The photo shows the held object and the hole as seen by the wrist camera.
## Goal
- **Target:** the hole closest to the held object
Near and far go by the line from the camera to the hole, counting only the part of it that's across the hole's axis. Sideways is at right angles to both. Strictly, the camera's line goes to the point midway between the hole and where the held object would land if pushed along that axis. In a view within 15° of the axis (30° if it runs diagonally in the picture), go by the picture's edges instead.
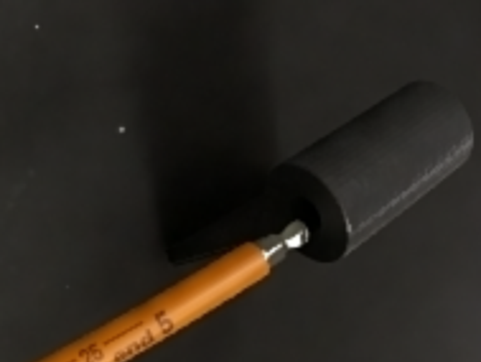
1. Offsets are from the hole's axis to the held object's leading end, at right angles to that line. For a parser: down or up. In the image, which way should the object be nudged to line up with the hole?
up
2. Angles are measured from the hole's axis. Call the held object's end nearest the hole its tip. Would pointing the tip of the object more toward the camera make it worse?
Yes
